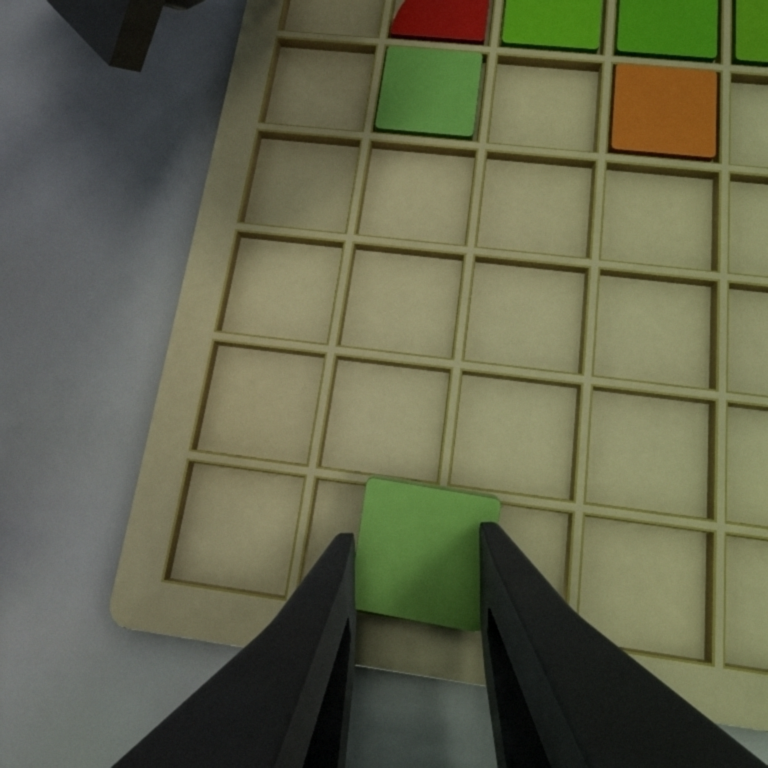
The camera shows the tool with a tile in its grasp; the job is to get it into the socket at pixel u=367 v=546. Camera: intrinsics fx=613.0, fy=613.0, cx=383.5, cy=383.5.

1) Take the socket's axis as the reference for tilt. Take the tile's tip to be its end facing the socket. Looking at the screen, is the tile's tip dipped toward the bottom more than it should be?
No
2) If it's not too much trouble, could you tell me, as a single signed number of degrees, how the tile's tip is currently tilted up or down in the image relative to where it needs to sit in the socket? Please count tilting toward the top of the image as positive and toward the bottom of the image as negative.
+14.8°
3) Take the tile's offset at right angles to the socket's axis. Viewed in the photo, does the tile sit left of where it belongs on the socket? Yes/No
No
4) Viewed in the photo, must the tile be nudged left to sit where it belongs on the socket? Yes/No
Yes
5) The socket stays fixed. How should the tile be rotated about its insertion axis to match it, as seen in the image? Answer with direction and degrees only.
counterclockwise 1.8 degrees
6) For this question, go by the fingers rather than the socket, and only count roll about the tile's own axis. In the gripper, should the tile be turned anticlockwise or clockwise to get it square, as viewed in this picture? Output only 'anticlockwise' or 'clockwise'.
anticlockwise
